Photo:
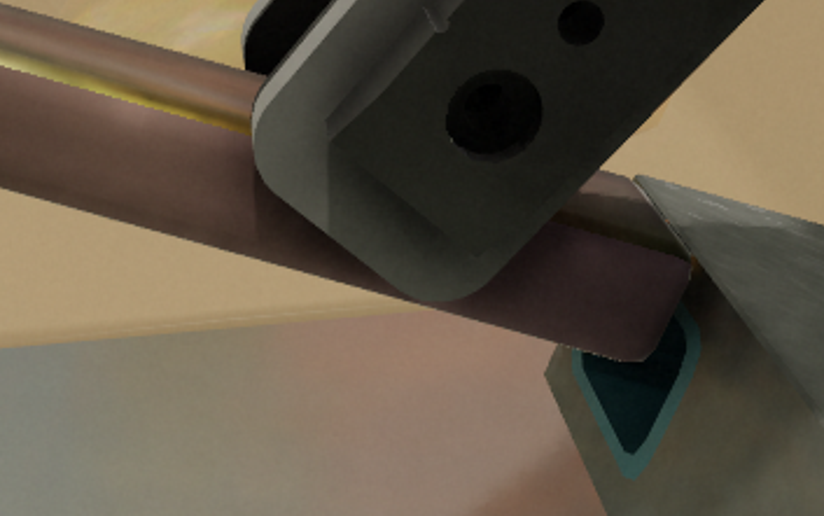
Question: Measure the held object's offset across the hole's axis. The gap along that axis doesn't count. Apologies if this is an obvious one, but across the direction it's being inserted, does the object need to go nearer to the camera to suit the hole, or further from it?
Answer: further

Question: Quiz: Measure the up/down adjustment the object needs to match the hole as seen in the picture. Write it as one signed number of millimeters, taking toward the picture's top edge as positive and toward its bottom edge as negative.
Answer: -7.0 mm
